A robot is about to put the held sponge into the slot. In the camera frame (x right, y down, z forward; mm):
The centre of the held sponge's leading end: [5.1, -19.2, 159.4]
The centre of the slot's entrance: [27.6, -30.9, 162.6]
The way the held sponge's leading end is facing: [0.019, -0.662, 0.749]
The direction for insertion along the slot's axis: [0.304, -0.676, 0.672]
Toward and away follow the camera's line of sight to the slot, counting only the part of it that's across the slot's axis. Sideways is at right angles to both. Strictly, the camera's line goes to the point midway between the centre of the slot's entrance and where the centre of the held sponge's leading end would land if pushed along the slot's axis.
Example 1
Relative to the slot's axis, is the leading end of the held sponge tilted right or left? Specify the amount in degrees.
left, 15°
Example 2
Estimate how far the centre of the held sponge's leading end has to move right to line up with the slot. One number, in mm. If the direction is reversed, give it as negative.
16.2
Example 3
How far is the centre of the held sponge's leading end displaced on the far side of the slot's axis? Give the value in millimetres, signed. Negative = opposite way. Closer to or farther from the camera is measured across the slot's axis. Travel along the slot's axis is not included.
10.2
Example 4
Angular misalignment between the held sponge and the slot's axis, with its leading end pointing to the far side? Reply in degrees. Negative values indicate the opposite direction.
8
